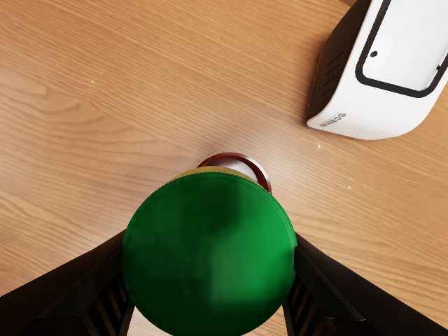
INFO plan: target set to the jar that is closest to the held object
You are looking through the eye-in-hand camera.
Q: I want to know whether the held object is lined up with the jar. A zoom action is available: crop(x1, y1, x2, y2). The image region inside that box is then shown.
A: crop(100, 100, 310, 310)
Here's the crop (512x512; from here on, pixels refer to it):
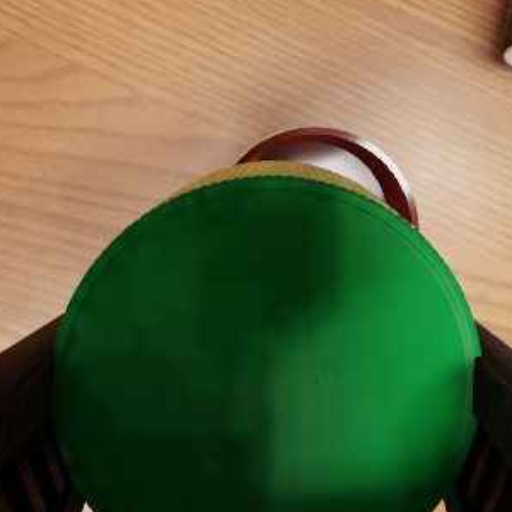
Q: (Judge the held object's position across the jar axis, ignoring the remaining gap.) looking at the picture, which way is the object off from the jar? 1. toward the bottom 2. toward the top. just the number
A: 1
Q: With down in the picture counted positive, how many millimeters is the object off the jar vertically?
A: 14.4 mm
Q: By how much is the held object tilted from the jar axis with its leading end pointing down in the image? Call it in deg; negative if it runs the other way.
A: -5
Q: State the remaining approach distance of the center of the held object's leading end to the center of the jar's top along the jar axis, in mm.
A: Unclear from nearly end-on: probably 24 to 37 mm. A side view would help.
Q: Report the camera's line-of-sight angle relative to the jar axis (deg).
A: 10°
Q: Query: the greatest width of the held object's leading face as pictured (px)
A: 323 px
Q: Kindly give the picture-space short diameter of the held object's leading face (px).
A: 310 px
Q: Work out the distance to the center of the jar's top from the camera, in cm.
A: 11.8 cm
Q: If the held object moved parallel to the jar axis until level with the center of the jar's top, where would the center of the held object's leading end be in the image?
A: (275, 284)
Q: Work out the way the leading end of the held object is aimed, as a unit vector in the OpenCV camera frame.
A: [-0.05, -0.08, 1.00]
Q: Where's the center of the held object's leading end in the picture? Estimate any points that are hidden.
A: (274, 320)
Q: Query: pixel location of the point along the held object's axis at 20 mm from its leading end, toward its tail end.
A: (272, 376)
